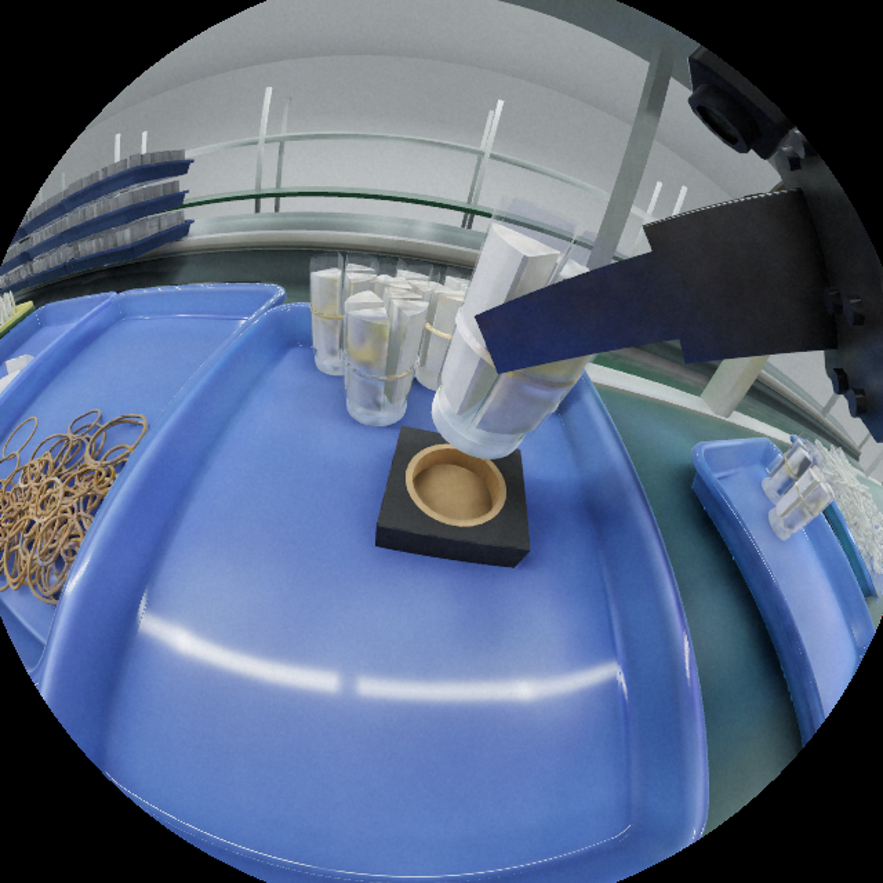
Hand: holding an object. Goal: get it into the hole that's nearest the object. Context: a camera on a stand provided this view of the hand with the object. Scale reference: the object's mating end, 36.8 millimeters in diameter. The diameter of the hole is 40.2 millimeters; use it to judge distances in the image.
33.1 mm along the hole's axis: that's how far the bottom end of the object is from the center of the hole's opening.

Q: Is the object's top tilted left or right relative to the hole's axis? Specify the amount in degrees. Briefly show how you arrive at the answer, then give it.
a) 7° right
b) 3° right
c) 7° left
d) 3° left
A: Leading end at (476, 420)
50 mm back along its center line: (536, 312)
If it were straight, that would be at (518, 298)
The difference has a component of 20.6 px right
At about 3.42 px/mm, that's 20.6 / 3.42 = 6.0 mm
Its top leans asin(6.0 / 50) = 7° that way, so its leading end points left
So: a
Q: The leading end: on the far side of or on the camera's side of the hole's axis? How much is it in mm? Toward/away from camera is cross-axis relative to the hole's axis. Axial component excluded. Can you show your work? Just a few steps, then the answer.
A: Leading end at (476, 420), hole at (457, 481)
Gap along the axis ≈ 33.1 mm
Pushed straight in, it lands at (457, 475)
Its miss has a component of 6.0 px away from the camera
Scale that way ≈ 1.68 px/mm
Offset = 6.0 / 1.68 = 3.6 mm
So: 3.6 mm to the far side
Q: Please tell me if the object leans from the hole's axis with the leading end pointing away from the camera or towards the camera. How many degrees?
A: 6° away
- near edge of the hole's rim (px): (444, 516)
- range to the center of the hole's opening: 14.6 cm
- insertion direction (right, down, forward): [-0.19, 0.70, 0.69]
